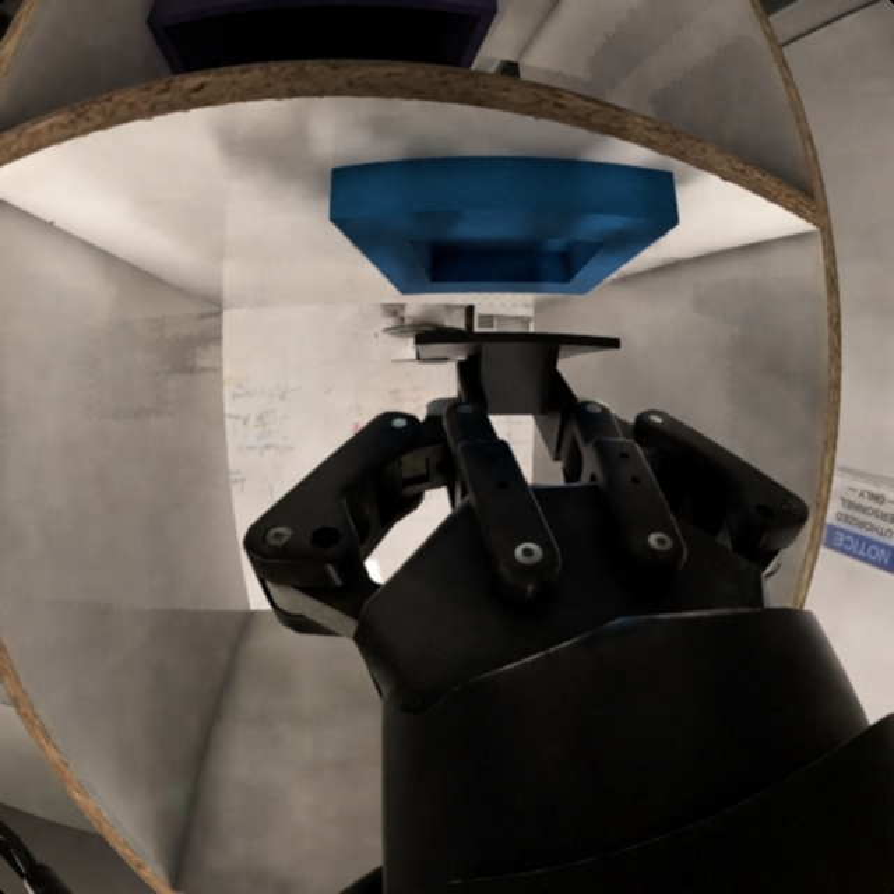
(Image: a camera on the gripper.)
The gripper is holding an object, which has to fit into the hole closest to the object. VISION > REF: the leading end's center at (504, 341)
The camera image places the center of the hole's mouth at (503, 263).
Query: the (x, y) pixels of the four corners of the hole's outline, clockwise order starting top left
(408, 240), (607, 242), (567, 283), (431, 282)
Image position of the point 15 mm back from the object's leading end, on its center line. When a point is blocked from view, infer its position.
(504, 380)
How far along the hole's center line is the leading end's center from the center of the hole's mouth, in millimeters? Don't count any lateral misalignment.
33.2 mm
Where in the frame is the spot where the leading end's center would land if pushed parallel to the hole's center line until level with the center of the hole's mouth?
(502, 257)
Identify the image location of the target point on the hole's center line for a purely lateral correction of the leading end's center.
(505, 343)
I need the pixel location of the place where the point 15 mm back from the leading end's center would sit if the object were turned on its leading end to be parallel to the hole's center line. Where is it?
(504, 380)
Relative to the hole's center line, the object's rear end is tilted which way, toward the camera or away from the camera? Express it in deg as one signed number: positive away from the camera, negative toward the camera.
-1
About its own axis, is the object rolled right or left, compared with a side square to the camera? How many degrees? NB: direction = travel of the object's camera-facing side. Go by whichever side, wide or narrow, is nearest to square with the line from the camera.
right, 10°
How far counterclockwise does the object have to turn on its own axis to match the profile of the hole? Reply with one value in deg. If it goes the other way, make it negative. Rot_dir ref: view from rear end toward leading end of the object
6
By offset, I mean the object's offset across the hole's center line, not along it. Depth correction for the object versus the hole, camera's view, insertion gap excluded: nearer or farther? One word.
farther
